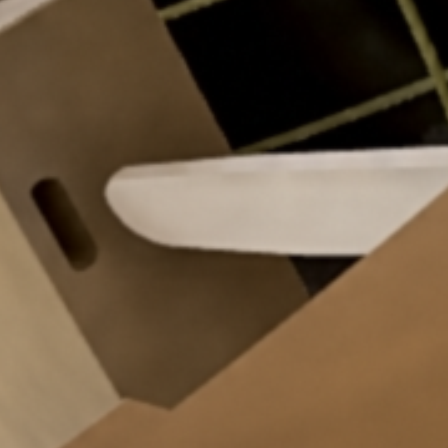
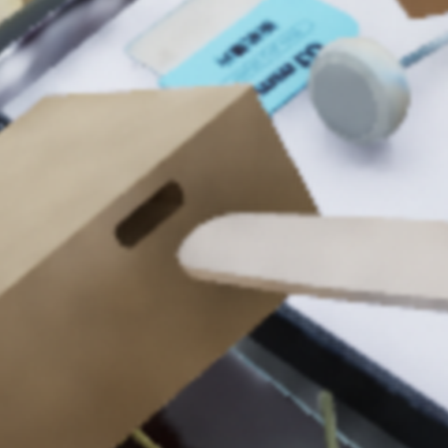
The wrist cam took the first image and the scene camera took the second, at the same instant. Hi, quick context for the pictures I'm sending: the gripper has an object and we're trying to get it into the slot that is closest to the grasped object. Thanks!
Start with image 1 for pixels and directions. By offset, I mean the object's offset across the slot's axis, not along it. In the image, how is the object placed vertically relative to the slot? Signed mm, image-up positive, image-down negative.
+1.6 mm

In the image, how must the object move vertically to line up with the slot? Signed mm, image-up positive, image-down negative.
-1.6 mm

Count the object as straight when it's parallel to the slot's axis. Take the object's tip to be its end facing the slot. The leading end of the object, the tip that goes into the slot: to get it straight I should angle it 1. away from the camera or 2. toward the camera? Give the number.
2

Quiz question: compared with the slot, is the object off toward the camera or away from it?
Away from it

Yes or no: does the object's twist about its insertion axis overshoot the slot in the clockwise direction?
No

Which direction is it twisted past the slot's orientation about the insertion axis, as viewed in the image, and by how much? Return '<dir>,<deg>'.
counterclockwise,9.4
